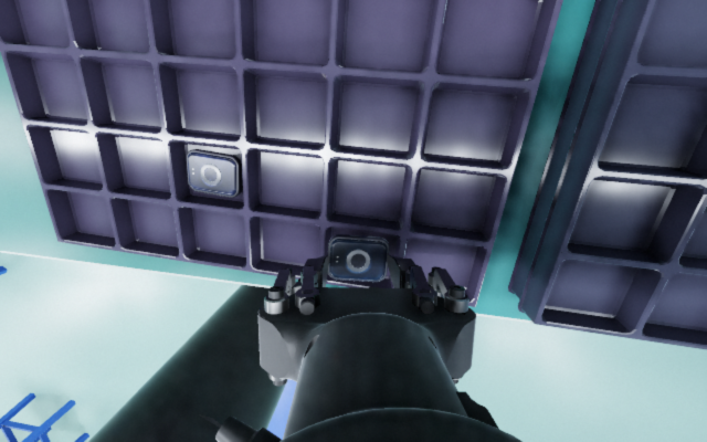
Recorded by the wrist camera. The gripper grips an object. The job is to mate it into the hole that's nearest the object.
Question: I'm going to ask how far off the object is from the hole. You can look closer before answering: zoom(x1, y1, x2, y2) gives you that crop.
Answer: zoom(300, 140, 440, 280)
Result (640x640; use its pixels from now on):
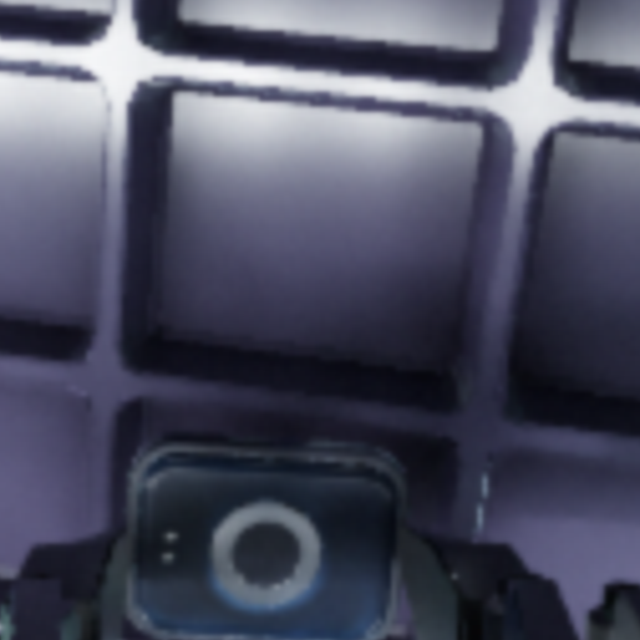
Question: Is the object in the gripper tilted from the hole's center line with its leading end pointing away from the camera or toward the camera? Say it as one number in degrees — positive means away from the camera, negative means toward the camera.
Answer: 8.3
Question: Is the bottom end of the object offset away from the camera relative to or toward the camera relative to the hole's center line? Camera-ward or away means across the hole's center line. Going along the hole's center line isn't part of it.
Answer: Toward
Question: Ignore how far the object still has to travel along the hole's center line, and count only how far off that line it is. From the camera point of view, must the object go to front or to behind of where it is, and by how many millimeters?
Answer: To behind, 7.1 mm
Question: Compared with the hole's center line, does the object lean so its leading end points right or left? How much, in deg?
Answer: Left, 7.8 degrees
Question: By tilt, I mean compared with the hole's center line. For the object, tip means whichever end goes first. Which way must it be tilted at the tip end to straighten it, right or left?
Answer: right
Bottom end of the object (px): (263, 534)
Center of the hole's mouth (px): (273, 546)
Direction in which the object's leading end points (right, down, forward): [-0.02, -0.22, 0.98]
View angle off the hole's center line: 27.7 degrees
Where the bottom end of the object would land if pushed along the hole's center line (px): (270, 512)
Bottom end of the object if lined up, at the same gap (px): (267, 569)
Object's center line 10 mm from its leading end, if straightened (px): (256, 558)
